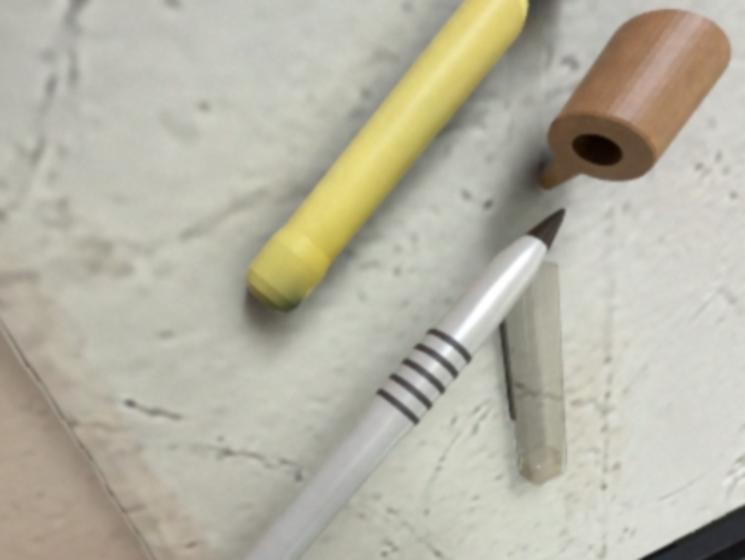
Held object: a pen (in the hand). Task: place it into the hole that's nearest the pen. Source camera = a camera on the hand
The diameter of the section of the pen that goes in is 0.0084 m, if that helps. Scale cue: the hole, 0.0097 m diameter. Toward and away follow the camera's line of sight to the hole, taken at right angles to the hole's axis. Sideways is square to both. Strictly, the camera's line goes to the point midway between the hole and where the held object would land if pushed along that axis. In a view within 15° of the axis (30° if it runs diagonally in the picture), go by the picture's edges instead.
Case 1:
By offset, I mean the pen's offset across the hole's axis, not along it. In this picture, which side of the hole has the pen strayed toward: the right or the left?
It has strayed toward the right.

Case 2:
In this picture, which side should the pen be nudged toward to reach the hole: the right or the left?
It should be nudged toward the left.

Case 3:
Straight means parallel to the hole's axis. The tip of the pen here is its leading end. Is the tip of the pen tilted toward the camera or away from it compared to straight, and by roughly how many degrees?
Away from the camera, 11.0°

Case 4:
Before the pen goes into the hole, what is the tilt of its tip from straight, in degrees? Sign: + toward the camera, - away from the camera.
-11.0°

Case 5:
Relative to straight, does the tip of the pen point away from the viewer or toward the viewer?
away

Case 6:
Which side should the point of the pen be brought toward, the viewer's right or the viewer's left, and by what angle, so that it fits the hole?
The viewer's left, 4.2°

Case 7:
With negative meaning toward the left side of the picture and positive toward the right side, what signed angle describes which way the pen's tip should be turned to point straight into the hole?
-4.2°
